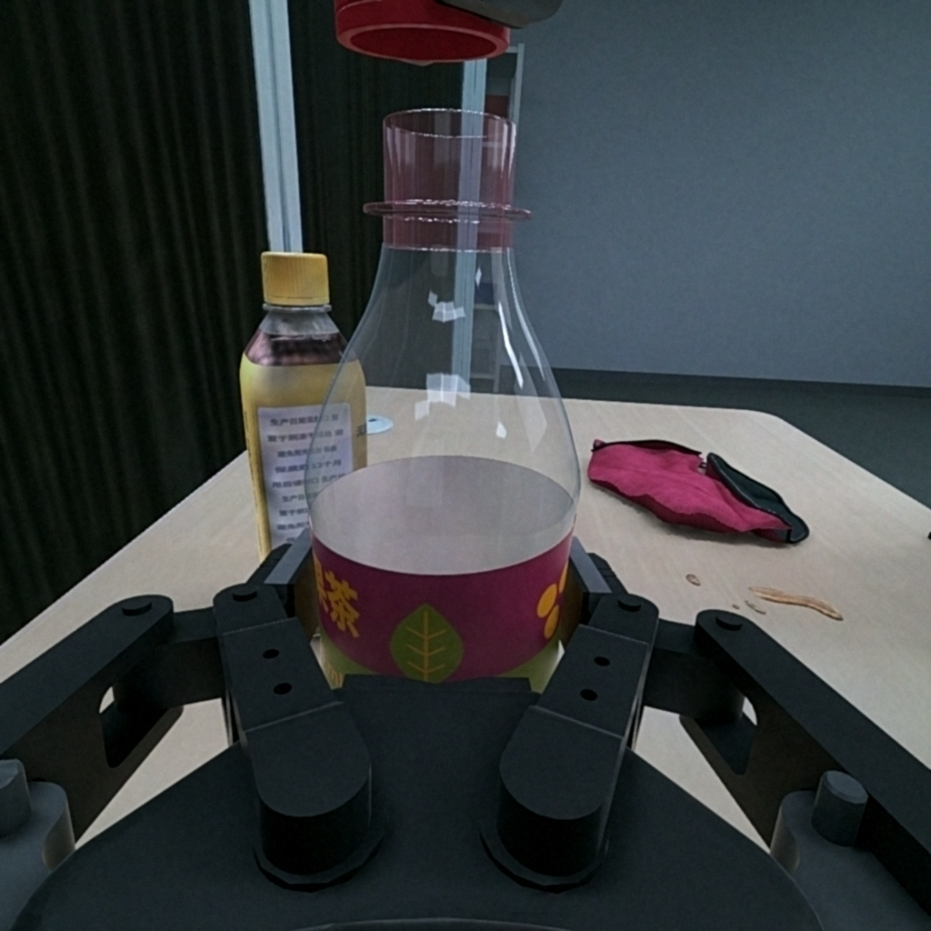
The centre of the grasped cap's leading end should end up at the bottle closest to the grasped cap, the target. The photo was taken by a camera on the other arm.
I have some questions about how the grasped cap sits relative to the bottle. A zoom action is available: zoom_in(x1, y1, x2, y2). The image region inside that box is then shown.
zoom_in(230, 0, 570, 340)
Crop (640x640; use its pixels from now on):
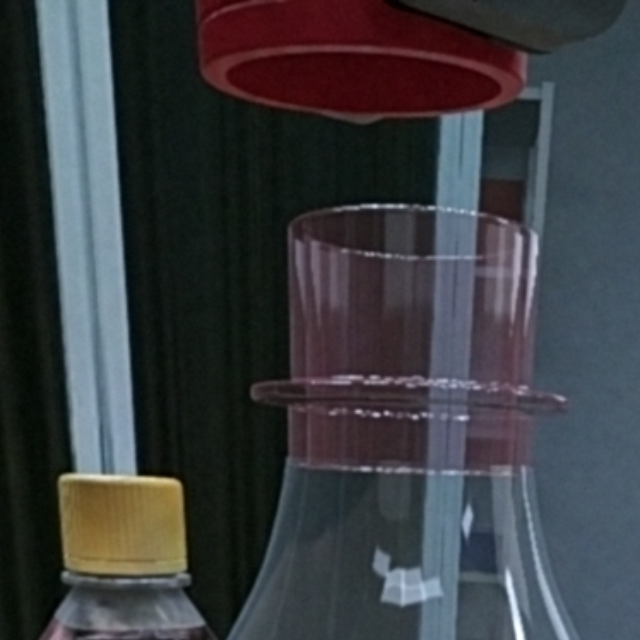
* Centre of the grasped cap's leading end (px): (365, 86)
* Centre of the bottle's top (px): (415, 233)
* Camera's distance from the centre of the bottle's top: 11.6 cm
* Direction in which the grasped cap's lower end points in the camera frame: [-0.03, 0.88, 0.48]
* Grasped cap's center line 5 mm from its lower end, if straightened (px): (366, 17)
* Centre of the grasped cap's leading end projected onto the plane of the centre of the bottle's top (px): (362, 224)

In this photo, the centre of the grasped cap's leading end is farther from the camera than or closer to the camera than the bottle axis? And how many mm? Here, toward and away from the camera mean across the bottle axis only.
2.4 mm closer

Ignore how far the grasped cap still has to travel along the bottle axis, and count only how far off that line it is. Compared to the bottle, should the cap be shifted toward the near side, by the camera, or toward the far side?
Toward the far side, 2.4 mm.

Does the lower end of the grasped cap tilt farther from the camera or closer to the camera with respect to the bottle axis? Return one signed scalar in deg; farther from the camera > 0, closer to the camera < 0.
6
